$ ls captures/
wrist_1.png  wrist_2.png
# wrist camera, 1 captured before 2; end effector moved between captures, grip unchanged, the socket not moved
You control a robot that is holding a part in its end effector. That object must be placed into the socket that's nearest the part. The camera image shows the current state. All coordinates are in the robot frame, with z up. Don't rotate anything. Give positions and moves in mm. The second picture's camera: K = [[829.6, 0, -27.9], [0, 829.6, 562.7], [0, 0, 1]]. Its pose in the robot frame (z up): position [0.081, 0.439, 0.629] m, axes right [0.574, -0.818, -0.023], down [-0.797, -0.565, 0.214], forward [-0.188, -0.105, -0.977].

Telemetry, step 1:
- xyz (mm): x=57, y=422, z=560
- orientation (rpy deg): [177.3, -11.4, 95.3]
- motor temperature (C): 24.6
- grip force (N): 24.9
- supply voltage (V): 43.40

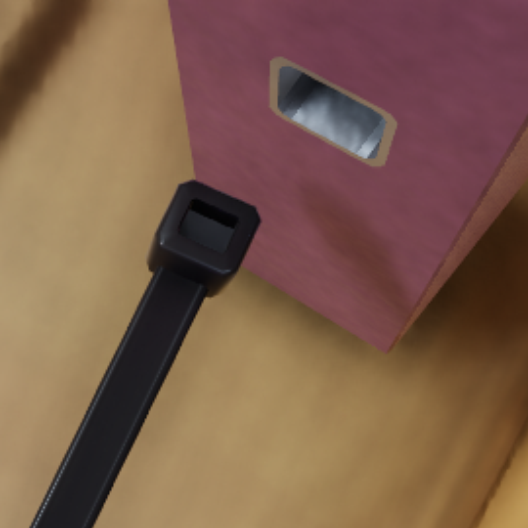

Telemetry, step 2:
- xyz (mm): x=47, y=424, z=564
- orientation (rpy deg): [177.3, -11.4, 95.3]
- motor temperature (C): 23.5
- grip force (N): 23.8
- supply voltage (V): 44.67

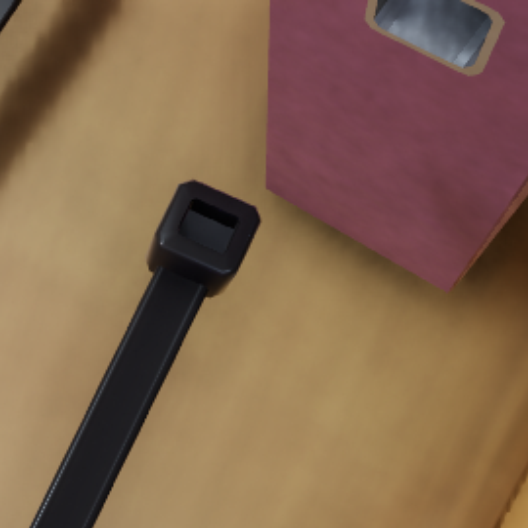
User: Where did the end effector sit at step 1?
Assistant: x=57, y=422, z=560
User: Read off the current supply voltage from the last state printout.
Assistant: 44.67 V
